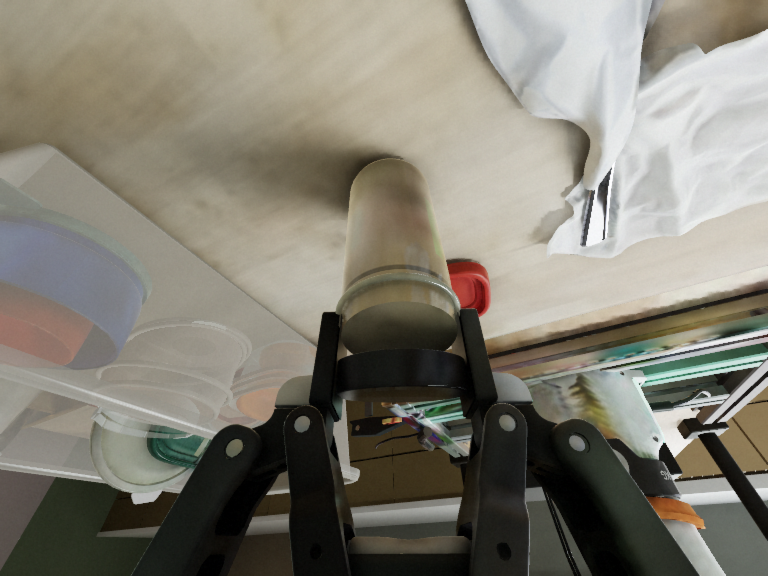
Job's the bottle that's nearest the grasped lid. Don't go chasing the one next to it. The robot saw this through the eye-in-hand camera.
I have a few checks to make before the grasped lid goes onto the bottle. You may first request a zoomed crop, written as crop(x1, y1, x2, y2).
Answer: crop(310, 230, 510, 430)
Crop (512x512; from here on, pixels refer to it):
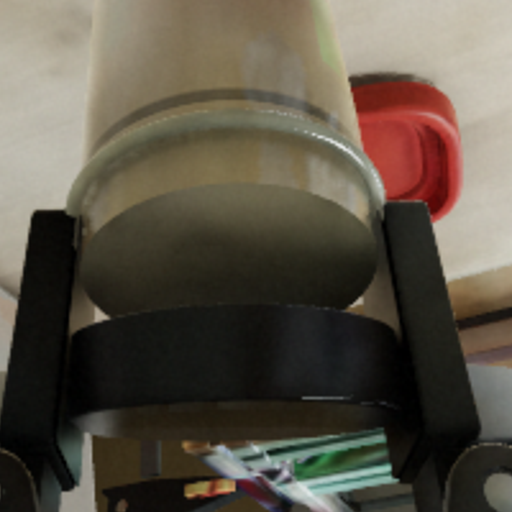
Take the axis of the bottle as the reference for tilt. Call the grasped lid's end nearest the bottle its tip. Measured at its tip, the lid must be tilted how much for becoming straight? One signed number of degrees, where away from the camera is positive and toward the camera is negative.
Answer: +14.9°
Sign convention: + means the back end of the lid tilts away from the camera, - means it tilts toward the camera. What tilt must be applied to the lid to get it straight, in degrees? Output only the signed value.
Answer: -14.9
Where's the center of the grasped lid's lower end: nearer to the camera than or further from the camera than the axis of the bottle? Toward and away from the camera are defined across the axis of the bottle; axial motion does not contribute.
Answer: Further
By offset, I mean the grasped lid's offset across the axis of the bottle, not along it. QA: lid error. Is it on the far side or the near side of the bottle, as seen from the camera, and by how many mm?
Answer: Far side, 8.1 mm
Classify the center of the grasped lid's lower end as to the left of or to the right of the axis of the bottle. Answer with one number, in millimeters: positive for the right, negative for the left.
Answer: -0.5
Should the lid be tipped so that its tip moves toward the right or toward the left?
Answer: Its tip should move toward the left.
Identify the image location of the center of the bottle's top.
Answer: (228, 275)
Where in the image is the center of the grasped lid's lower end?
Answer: (230, 345)
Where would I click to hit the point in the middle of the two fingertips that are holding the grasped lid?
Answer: (226, 227)
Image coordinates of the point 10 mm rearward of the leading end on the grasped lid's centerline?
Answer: (232, 414)
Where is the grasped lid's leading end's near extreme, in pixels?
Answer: (225, 302)
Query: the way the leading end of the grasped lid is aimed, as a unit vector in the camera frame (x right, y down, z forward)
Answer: [-0.01, -0.90, 0.44]
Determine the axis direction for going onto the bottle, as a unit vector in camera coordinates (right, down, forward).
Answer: [-0.02, -0.75, 0.66]
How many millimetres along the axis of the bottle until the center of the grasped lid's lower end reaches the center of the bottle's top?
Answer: 7.4 mm
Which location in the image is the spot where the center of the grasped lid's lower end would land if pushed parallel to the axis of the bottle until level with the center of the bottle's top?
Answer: (227, 302)
